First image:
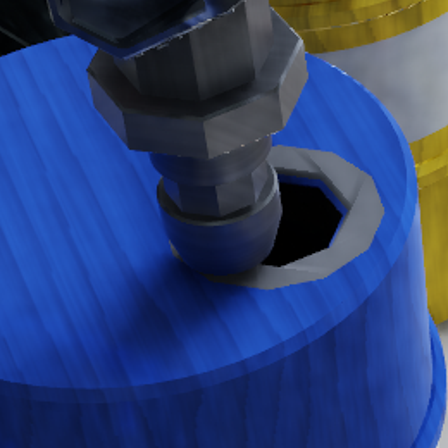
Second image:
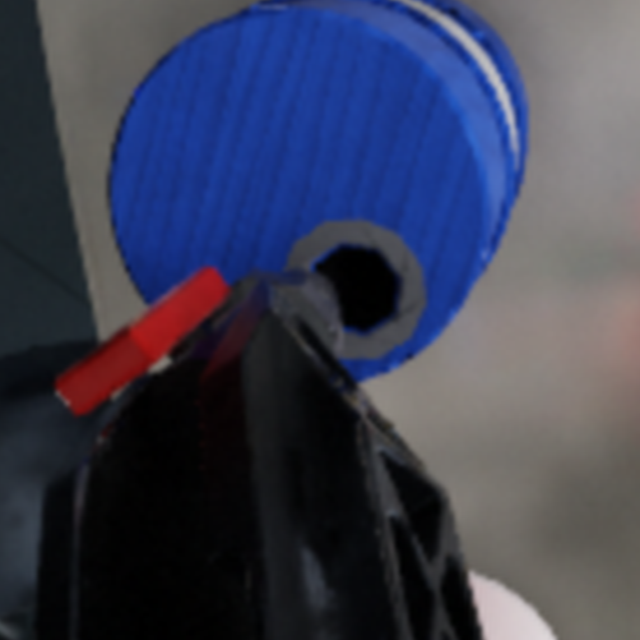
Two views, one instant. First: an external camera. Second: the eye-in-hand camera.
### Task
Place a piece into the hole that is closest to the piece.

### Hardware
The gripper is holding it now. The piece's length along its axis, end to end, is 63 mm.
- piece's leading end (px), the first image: (226, 245)
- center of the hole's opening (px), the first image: (273, 215)
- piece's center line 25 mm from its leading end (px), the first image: (193, 43)
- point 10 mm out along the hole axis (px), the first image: (263, 138)
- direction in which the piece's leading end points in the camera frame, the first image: [0.05, 0.69, 0.73]
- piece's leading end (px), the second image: (307, 300)
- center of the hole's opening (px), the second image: (353, 290)
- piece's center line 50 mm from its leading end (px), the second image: (204, 417)
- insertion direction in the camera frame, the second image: [0.12, -0.17, 0.98]
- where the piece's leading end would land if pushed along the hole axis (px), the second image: (309, 298)
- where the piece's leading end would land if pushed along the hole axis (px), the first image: (228, 253)
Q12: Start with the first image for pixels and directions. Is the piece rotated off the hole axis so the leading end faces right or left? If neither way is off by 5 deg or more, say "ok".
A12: ok
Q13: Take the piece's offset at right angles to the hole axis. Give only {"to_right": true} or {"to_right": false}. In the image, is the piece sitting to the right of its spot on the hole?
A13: {"to_right": false}
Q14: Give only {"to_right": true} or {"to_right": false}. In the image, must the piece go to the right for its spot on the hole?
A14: {"to_right": true}
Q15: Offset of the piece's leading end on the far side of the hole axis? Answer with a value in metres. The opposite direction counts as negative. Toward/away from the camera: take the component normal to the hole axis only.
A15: -0.005
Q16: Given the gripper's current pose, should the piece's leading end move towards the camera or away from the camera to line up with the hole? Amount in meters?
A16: away, 0.005 m
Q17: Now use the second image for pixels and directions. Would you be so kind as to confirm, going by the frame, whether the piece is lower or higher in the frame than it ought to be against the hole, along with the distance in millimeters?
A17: Lower, 2 mm
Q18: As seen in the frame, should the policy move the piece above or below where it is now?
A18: Above
